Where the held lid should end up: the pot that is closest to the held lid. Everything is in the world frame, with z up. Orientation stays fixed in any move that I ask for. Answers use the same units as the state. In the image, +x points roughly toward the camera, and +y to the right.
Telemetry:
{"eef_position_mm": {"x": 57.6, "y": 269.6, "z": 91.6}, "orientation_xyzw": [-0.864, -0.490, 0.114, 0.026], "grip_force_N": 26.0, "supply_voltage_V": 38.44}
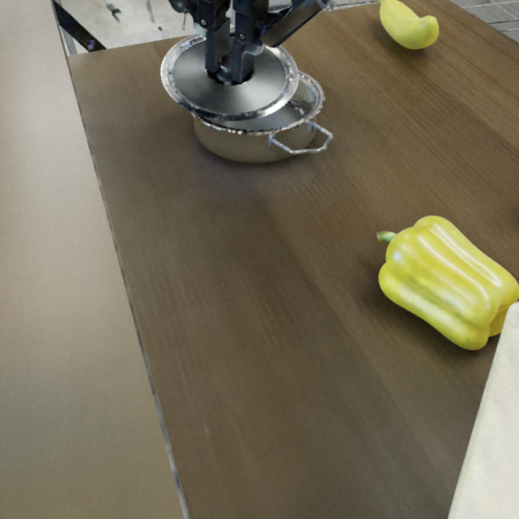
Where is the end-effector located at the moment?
{"x": 57.6, "y": 269.6, "z": 91.6}
